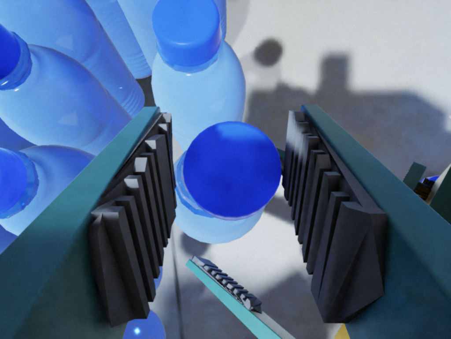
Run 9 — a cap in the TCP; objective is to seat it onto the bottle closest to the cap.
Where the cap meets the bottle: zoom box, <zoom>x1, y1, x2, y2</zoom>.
<zoom>130, 70, 350, 290</zoom>
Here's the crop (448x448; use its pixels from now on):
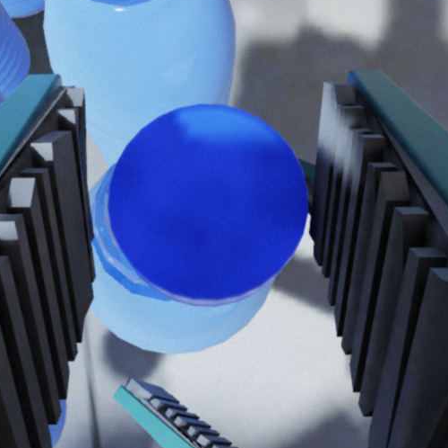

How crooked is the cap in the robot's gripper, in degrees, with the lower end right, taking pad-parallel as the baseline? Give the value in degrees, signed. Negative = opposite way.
0

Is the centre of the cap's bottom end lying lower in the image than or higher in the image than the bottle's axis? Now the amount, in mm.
Lower, 2.8 mm

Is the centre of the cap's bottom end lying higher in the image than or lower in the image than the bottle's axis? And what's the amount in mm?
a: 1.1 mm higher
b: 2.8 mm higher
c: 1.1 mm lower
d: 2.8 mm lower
d

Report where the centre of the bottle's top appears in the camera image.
(161, 208)

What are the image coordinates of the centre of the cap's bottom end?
(207, 214)

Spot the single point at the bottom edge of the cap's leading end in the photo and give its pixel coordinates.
(207, 307)

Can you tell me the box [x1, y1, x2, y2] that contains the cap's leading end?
[116, 128, 297, 306]

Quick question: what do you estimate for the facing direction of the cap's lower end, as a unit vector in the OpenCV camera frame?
[0.01, 0.21, 0.98]

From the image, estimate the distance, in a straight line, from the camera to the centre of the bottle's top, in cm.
10.2 cm

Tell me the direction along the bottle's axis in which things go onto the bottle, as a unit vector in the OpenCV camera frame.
[0.01, 0.19, 0.98]

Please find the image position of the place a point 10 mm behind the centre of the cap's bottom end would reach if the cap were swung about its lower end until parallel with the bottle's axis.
(208, 202)

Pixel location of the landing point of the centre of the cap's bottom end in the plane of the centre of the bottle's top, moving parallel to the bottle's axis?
(206, 224)
